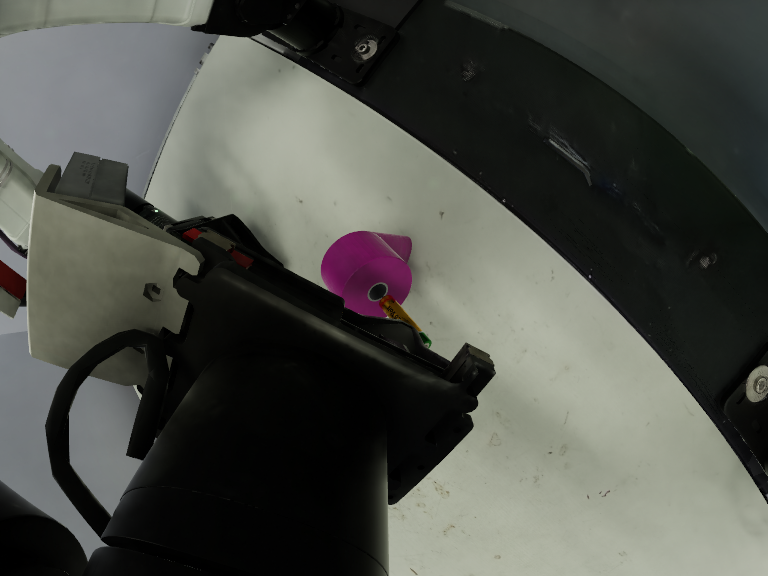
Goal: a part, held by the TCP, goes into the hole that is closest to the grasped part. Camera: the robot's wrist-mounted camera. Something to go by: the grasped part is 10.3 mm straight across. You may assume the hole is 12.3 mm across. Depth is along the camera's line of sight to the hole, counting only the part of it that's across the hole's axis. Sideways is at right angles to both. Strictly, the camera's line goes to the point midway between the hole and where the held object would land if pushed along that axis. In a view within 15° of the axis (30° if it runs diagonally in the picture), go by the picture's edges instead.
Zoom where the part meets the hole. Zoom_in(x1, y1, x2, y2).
zoom_in(350, 250, 450, 350)
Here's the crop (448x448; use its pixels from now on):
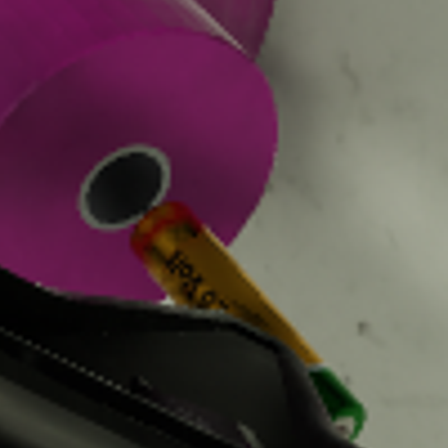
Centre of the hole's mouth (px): (125, 188)
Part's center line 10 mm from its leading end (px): (197, 272)
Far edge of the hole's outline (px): (143, 211)
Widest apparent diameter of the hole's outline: 86 px
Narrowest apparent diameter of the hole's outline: 59 px
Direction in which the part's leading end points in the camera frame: [-0.50, -0.58, 0.64]
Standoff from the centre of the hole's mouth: 10.2 mm
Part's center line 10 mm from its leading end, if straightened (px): (194, 271)
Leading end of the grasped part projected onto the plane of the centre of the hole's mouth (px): (126, 186)

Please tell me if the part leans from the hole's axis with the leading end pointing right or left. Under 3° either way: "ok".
ok

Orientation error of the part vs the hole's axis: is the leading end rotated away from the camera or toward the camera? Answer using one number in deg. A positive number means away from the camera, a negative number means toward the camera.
-4
